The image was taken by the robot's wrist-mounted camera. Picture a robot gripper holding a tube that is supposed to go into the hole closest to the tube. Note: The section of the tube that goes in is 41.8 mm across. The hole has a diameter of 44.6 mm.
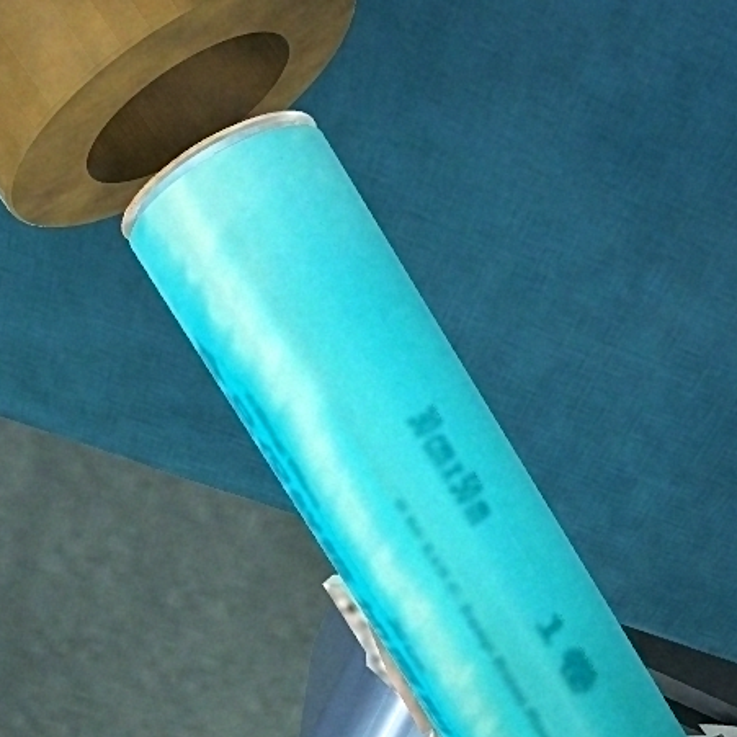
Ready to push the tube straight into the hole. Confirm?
Not yet. Swing the tube's tail end 2° right and 4° to the far side, pivoting on its leading end. Shift the tube 2.4 mm right and 1.8 mm to the far side. Then guide it straight in.
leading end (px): (216, 173)
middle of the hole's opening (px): (190, 111)
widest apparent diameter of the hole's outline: 239 px
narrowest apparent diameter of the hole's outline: 84 px
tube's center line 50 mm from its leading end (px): (358, 401)
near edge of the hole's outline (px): (165, 71)
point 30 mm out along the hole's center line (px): (283, 250)
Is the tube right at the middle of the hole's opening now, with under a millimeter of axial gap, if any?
no
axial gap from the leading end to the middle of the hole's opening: 12.2 mm
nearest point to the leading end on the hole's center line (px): (229, 168)
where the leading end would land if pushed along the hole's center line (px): (178, 116)
